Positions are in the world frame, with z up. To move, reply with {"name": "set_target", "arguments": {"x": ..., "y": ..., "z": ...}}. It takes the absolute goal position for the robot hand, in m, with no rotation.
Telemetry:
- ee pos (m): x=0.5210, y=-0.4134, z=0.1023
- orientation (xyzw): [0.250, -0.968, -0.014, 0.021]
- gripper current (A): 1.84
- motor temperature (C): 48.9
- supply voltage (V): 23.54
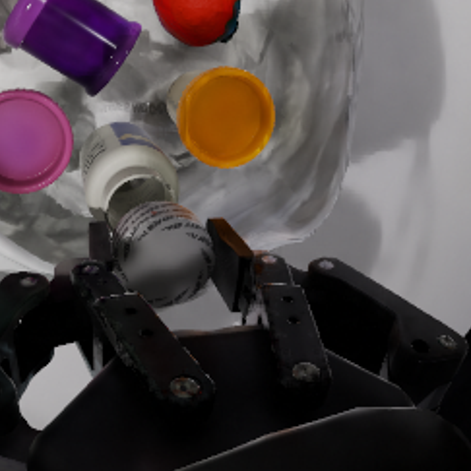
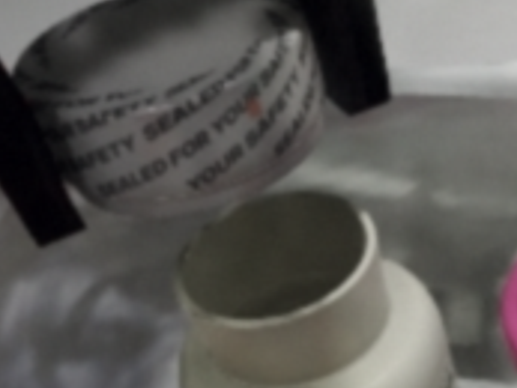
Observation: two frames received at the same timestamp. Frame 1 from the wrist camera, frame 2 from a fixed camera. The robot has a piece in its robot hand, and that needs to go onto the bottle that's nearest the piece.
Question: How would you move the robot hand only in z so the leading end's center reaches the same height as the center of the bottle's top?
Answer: {"name": "set_target", "arguments": {"x": 0.5210, "y": -0.4134, "z": 0.0830}}
